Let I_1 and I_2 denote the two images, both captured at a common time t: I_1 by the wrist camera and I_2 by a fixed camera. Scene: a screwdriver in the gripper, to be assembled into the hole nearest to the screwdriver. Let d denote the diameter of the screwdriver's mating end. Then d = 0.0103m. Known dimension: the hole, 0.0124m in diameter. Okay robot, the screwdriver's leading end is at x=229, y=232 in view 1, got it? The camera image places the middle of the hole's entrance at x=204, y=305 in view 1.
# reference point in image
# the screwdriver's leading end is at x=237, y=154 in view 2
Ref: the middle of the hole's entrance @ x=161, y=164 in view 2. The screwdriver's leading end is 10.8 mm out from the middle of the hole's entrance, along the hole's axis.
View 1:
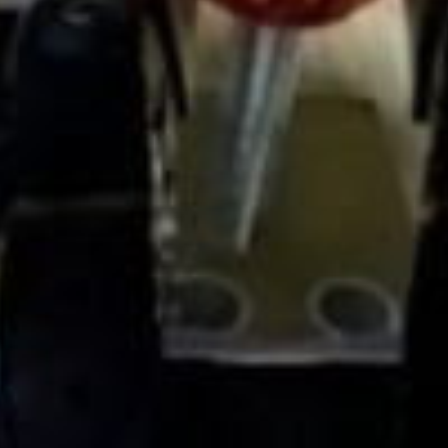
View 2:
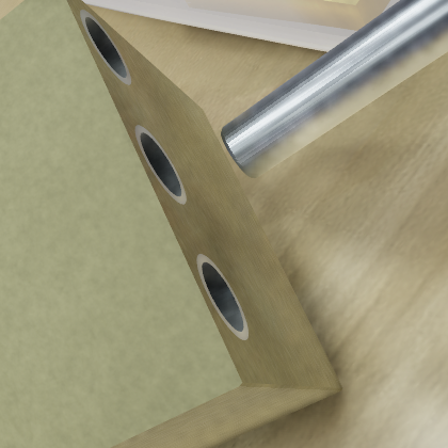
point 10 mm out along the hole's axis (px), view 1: x=213, y=261
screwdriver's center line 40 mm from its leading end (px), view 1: x=266, y=34
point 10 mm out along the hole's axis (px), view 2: x=213, y=131
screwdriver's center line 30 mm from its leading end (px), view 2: x=405, y=38
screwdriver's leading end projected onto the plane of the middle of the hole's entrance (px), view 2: x=182, y=188
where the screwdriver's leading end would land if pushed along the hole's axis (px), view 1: x=219, y=280

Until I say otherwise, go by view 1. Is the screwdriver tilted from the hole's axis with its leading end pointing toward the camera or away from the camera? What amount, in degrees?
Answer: away, 4 degrees

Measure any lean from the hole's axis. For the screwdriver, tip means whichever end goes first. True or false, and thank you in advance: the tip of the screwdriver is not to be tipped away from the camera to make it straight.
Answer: True

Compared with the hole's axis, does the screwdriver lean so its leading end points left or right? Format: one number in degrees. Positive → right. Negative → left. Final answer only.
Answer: +1

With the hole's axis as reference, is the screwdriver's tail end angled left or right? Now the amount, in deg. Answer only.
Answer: left, 1 degree

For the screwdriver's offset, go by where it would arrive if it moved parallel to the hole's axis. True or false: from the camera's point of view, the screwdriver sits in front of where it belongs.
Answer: False

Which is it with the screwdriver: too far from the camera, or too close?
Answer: Too far from the camera, 7 mm.
